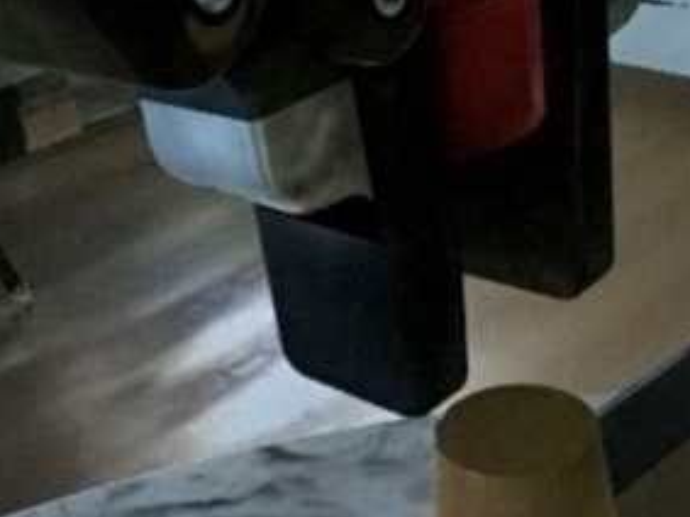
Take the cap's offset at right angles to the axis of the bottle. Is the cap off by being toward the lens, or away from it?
Away from the lens, 8 mm.
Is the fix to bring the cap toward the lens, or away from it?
Toward the lens, 8 mm.
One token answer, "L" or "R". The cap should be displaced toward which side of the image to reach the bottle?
R
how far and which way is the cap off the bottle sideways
6 mm left
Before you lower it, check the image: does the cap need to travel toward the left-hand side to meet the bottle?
No
